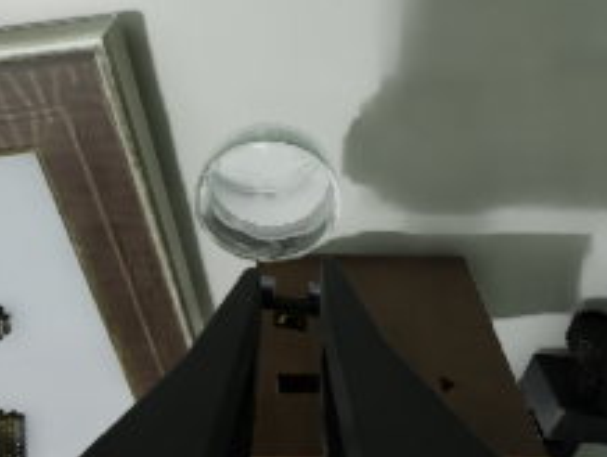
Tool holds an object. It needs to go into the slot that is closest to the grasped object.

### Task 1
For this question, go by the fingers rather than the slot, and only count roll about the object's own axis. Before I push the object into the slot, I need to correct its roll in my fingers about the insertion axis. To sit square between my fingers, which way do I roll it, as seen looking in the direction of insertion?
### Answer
Counterclockwise

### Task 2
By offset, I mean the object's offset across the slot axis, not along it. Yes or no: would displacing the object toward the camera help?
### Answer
No

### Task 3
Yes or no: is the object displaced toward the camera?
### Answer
Yes

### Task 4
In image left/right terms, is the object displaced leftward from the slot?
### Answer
Yes

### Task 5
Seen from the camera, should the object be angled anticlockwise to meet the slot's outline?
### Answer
Yes

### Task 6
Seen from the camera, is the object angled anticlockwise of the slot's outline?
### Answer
No

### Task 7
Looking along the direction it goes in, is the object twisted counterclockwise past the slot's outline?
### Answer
No.
